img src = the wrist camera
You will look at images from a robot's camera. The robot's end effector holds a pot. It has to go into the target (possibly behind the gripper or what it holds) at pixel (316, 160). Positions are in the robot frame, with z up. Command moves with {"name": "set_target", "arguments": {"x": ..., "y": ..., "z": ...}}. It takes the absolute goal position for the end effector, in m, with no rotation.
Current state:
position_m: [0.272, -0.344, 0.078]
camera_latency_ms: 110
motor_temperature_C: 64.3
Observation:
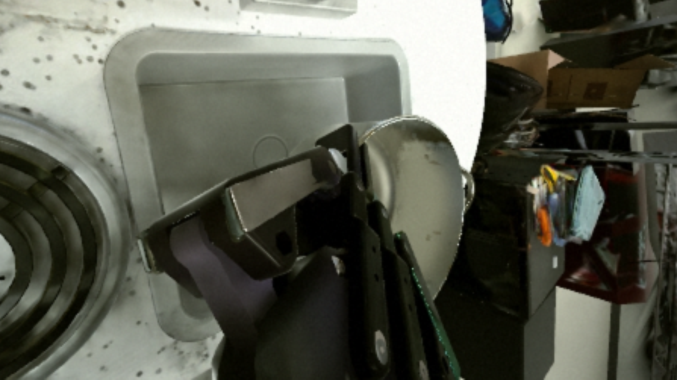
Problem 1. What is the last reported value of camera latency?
110 ms
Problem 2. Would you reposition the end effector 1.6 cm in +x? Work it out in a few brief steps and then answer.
Now at [0.272, -0.344, 0.078]
Move by [0.016, 0.000, 0.000]
x: 0.272 + 0.016 = 0.288
y: -0.344 + 0.000 = -0.344
z: 0.078 + 0.000 = 0.078
Answer: {"name": "set_target", "arguments": {"x": 0.288, "y": -0.344, "z": 0.078}}
